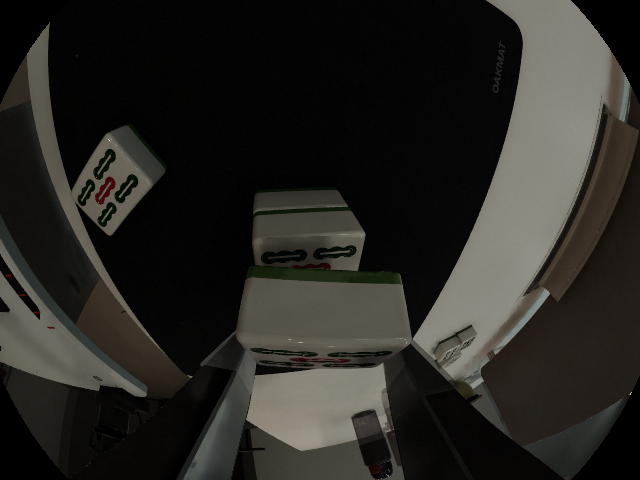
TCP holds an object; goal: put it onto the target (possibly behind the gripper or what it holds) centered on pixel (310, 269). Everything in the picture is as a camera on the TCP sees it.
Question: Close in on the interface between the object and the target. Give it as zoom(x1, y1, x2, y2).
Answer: zoom(150, 190, 400, 440)
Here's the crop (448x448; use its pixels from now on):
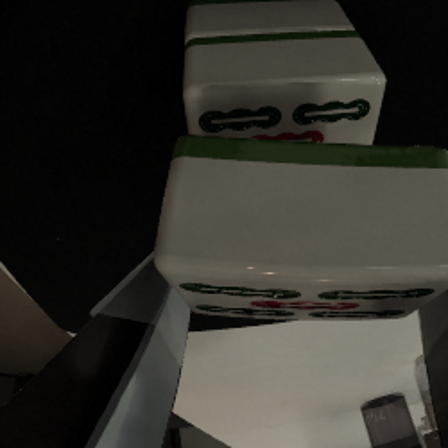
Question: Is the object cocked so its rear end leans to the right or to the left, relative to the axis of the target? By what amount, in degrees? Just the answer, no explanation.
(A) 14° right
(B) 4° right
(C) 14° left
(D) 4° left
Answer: C
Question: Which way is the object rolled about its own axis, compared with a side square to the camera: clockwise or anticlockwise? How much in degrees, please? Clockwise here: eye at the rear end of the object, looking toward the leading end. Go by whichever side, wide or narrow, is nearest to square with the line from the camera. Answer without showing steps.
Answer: 5° clockwise
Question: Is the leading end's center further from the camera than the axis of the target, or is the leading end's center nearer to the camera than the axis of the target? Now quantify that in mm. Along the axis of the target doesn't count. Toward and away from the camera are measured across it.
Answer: 6.4 mm nearer
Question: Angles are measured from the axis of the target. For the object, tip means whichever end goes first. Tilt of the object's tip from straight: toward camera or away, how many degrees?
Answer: Toward, 10°
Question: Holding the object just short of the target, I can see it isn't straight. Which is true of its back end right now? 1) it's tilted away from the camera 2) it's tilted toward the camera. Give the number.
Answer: 1
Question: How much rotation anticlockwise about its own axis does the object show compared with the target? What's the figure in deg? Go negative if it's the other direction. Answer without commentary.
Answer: 2
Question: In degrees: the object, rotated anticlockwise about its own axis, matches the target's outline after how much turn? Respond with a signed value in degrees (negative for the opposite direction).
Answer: -2
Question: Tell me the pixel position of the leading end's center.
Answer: [307, 188]
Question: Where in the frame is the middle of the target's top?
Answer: [288, 141]
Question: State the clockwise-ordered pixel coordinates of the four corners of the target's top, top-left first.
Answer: [185, 88], [391, 78], [365, 179], [197, 195]
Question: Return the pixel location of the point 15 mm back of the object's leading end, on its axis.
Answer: [307, 266]
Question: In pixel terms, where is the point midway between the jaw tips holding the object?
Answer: [305, 249]
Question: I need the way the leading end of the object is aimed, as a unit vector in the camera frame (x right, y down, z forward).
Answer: [0.01, -0.76, 0.65]
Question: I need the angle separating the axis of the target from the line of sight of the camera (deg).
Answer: 45
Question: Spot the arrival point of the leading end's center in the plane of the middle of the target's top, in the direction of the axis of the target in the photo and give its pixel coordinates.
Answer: [288, 119]
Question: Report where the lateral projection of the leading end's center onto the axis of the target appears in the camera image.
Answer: [306, 210]
